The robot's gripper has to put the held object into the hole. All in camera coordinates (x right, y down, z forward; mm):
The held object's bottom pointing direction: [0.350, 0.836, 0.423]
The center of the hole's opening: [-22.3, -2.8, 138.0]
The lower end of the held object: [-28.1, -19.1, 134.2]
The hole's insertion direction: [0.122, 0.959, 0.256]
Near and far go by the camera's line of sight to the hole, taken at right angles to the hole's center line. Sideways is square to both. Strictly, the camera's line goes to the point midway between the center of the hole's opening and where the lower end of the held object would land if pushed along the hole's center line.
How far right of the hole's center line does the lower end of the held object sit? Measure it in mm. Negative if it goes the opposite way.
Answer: -3.5

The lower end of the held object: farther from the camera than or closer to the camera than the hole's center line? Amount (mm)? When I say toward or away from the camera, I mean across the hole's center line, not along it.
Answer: Farther, 1.3 mm

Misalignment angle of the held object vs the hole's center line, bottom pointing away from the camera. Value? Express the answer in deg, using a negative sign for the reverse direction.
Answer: +8

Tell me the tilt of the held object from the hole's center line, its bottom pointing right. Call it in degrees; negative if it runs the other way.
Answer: +16
